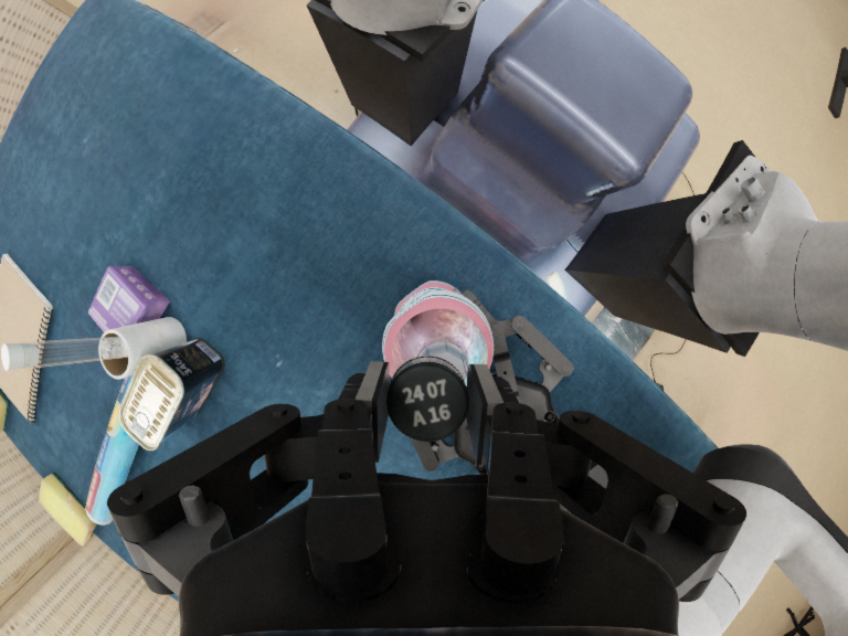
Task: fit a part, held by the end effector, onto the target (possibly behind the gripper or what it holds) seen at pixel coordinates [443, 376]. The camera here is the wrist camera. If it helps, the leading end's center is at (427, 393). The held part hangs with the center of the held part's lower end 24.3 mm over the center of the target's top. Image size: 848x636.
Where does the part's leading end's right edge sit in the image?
(465, 388)

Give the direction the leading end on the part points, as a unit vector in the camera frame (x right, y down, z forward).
[0.00, -0.02, 1.00]

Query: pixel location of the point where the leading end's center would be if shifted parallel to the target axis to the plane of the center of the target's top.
(426, 376)

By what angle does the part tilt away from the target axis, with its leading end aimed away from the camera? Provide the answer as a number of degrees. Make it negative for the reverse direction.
7

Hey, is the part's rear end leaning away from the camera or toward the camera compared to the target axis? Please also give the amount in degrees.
Toward, 7°

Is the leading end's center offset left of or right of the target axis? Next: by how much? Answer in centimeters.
Left, 0.8 cm

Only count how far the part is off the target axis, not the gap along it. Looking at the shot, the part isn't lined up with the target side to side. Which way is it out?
Left

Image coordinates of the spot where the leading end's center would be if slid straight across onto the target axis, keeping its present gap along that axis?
(447, 393)

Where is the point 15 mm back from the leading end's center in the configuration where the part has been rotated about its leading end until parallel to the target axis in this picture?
(428, 406)

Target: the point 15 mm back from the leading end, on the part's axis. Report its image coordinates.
(427, 401)

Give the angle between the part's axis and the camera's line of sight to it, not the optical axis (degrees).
12°
